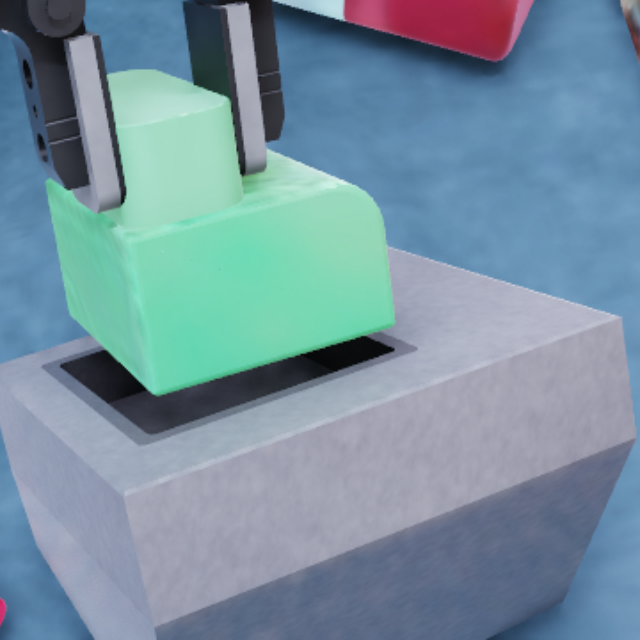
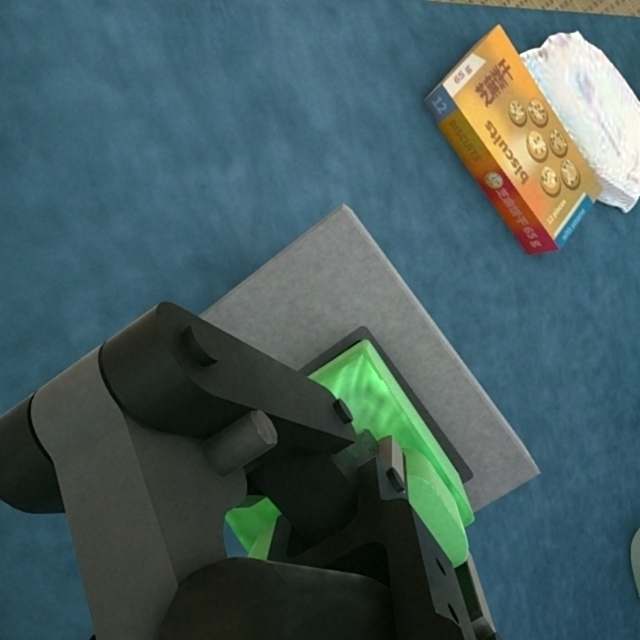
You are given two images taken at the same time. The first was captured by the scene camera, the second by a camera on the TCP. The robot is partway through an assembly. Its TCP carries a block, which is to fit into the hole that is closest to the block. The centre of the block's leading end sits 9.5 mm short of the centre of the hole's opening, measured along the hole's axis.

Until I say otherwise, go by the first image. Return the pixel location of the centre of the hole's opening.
(217, 357)
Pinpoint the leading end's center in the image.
(223, 322)
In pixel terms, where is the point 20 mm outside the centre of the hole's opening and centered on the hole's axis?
(201, 281)
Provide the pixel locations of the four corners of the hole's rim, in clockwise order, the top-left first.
(57, 365), (271, 295), (398, 349), (150, 436)
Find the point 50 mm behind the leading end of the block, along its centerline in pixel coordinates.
(193, 121)
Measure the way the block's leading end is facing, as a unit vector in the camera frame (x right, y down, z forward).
[0.15, 0.93, 0.32]
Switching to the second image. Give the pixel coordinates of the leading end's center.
(339, 453)
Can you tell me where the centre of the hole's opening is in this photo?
(338, 453)
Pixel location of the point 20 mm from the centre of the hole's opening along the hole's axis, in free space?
(330, 474)
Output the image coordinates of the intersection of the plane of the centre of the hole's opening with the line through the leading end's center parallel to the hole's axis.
(342, 443)
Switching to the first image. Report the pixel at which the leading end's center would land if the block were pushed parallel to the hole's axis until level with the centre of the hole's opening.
(231, 358)
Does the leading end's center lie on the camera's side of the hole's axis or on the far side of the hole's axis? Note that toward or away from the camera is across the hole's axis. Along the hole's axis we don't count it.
Camera's side
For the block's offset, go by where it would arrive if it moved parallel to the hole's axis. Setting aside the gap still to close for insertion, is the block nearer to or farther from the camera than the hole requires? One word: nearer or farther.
nearer
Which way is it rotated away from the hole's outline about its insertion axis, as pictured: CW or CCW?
CW
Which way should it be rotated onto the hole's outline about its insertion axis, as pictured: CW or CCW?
CCW
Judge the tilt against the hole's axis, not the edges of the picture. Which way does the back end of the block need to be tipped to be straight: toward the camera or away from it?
The back end needs to be tipped away from the camera.
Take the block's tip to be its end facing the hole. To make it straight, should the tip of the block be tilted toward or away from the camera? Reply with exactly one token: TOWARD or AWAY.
TOWARD
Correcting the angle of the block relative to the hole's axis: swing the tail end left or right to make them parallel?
Left
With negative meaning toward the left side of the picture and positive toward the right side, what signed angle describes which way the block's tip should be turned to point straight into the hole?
+3°
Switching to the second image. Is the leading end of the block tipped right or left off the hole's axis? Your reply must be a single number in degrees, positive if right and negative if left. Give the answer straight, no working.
-1
